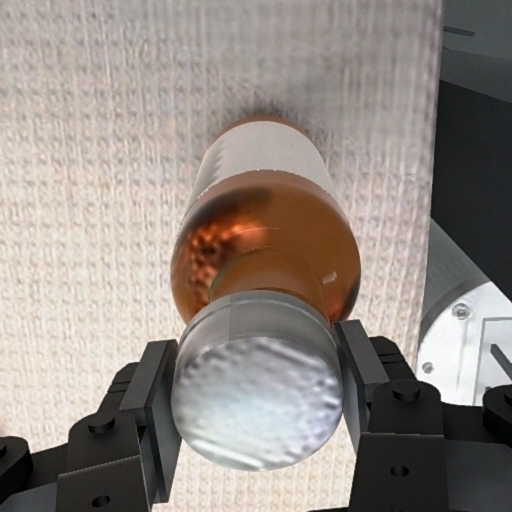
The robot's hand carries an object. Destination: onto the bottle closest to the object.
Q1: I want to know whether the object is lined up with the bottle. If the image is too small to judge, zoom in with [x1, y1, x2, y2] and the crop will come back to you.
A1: [130, 262, 380, 512]
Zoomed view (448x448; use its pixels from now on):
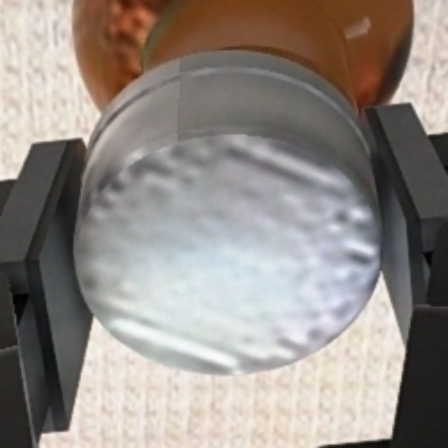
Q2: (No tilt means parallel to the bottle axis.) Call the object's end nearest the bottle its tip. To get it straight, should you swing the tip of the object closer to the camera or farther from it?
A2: farther
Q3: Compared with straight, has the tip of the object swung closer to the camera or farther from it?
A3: closer
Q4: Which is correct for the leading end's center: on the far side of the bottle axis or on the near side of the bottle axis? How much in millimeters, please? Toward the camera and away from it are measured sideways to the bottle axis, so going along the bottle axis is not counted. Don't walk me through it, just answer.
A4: 0 mm
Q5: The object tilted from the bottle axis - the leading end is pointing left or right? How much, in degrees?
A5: 0°
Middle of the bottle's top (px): (247, 150)
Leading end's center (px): (228, 174)
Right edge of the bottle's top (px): (364, 141)
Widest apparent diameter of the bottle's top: 233 px
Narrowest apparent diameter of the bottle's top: 202 px
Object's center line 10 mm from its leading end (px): (230, 218)
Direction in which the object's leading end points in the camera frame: [-0.03, -0.43, 0.90]
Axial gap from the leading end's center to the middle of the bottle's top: 6 mm
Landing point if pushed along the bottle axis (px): (227, 152)
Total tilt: 4°
